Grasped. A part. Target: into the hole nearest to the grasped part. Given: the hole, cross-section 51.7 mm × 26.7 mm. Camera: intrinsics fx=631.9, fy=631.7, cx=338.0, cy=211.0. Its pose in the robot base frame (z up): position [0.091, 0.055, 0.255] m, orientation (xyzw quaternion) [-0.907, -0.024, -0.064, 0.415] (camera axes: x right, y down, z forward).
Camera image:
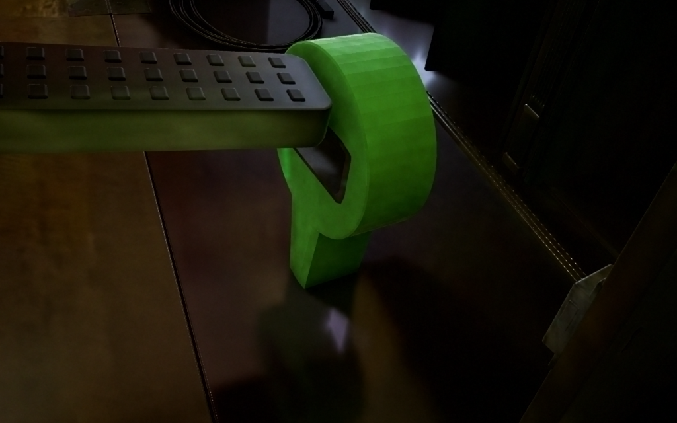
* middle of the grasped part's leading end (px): (315, 99)
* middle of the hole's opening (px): (314, 143)
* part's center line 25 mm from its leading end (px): (258, 98)
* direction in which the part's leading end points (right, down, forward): [0.91, -0.06, 0.41]
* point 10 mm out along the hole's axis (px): (294, 147)
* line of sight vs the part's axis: 67°
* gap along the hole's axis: 4.7 mm
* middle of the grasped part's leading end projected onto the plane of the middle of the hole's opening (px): (325, 97)
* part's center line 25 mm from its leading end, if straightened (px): (260, 108)
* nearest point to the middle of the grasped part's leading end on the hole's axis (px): (305, 145)
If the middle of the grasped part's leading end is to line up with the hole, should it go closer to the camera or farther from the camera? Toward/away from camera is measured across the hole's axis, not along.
farther
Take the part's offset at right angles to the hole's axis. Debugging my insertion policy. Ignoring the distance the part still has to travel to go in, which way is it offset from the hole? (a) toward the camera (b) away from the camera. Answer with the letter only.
a
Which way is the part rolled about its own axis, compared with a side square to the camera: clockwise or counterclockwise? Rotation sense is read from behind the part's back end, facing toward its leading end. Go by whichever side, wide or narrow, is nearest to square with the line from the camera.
clockwise
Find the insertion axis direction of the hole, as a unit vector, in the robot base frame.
[0.87, 0.48, 0.00]
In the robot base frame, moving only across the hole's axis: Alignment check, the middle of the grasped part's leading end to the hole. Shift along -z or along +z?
-z
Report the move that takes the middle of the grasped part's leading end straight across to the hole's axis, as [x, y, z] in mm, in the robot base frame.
[-1.8, 3.2, -26.1]
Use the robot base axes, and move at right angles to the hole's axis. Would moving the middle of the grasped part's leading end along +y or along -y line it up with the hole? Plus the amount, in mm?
3.2 mm +y
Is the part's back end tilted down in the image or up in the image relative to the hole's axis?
up
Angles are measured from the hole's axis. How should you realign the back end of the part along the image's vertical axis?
Tilt it down
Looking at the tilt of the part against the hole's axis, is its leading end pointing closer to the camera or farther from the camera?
closer
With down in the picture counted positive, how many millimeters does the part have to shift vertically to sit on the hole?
18.6 mm
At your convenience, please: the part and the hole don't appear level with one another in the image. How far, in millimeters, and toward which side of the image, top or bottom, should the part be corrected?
Toward the bottom, 18.6 mm
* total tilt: 10°
